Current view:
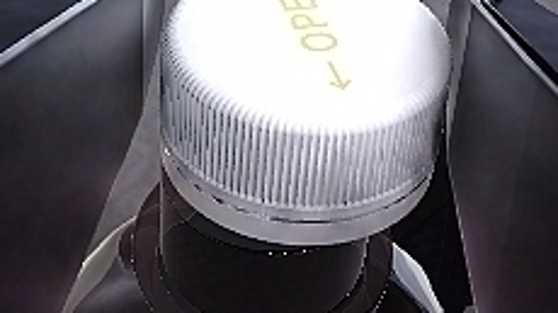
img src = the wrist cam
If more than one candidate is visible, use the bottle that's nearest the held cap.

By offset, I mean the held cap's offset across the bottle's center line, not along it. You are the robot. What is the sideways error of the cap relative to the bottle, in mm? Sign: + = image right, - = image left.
+3 mm
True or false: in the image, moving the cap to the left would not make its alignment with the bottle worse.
True
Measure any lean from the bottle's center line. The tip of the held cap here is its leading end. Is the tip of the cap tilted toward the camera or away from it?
toward
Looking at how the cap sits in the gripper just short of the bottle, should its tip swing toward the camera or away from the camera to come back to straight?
Its tip should swing 6° away from the camera.
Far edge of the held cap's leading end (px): x=305, y=64
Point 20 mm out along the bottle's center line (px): x=284, y=27
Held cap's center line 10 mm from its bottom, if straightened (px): x=305, y=78
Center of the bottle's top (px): x=271, y=163
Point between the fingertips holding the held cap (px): x=311, y=4
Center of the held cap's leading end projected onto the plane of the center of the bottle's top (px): x=295, y=167
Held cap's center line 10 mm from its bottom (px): x=305, y=71
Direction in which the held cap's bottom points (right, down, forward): [-0.08, 0.86, 0.50]
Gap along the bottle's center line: 4 mm
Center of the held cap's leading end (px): x=298, y=144
